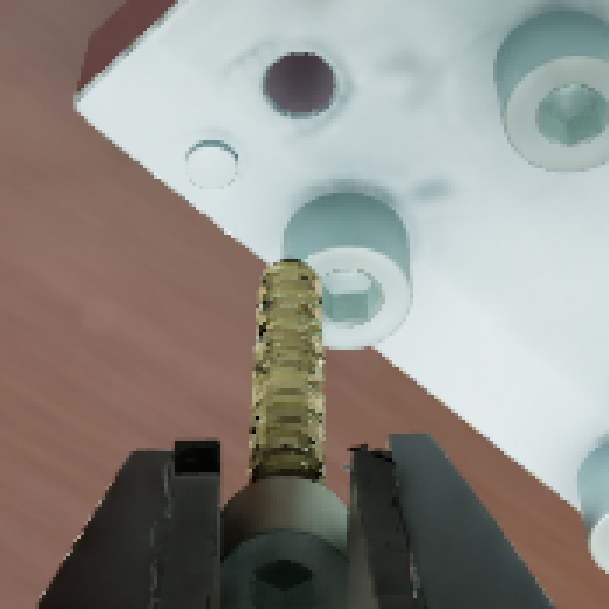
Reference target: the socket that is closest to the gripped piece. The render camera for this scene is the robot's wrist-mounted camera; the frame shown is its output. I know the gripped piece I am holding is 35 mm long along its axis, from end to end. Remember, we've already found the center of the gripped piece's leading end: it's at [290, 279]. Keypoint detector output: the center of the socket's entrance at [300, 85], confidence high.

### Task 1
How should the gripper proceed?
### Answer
Swing the gripped piece's back end 9° further from the camera, pivoting on its leading end. Then slide it straight in.
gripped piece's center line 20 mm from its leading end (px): [287, 432]
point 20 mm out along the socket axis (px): [297, 213]
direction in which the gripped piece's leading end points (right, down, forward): [-0.02, -0.32, 0.95]
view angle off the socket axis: 32°
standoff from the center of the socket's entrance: 29.0 mm
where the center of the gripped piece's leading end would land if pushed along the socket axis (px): [295, 83]
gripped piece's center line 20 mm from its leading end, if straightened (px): [286, 469]
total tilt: 9°
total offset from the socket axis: 0.5 mm
